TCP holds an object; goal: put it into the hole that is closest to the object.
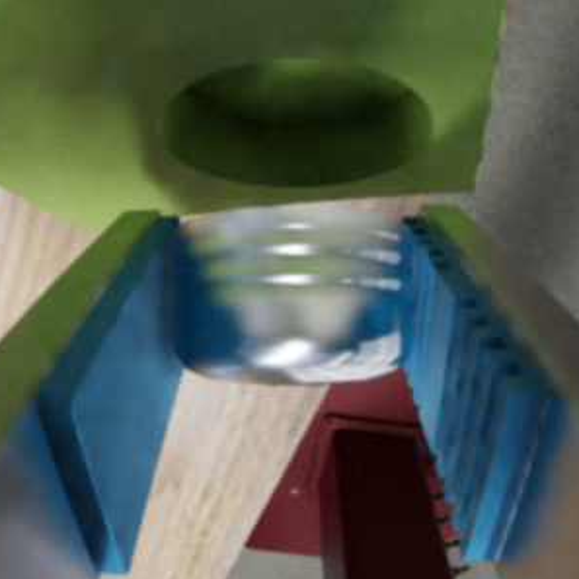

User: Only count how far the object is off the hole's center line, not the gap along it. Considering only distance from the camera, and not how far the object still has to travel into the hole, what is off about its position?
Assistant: It is too far from the camera
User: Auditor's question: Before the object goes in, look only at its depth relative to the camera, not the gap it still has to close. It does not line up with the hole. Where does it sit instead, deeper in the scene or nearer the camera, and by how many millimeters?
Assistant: Deeper in the scene, 5.6 mm
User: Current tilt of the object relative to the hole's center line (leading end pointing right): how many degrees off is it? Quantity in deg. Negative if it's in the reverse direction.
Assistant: 0.5
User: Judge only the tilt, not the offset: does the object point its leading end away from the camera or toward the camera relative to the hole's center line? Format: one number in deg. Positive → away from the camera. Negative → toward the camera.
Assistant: -6.3
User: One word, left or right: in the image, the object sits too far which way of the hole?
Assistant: left
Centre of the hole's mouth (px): (296, 136)
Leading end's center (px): (293, 234)
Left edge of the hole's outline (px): (161, 142)
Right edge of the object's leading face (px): (409, 235)
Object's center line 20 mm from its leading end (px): (293, 375)
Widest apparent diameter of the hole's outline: 275 px
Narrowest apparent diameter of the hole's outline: 129 px
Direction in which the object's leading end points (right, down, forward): [0.00, -1.00, 0.01]
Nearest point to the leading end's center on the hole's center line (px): (297, 221)
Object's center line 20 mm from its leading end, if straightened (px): (294, 375)
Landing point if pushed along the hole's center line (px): (292, 153)
